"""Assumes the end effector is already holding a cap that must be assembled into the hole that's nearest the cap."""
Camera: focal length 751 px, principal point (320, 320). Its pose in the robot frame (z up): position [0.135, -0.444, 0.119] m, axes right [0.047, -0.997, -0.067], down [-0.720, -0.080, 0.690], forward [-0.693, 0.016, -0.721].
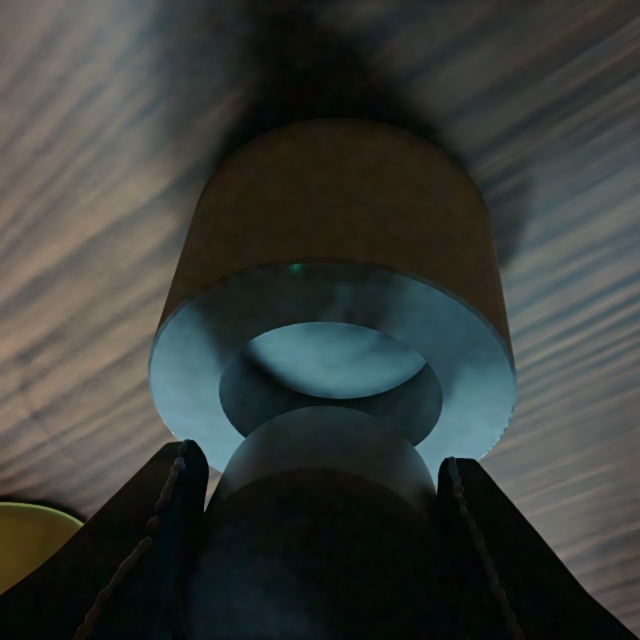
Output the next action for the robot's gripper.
Tilt the cap's rear end 35° away from the viewer, pivoting on its leading end. Then slide it straight in.
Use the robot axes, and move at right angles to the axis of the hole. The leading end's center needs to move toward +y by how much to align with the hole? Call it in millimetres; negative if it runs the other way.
0.7
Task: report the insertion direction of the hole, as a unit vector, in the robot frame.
[0.00, 0.00, -1.00]
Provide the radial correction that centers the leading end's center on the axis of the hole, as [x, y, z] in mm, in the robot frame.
[0.2, 0.7, 0.0]
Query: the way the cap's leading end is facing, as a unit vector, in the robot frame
[-0.57, -0.03, -0.82]
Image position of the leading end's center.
(326, 513)
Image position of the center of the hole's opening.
(329, 402)
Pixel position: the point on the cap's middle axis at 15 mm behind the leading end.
(320, 562)
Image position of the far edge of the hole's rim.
(325, 467)
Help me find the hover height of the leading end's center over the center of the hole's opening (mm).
20.6
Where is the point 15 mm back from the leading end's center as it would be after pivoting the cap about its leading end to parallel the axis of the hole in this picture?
(319, 614)
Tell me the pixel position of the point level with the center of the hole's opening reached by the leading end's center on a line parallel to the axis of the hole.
(334, 403)
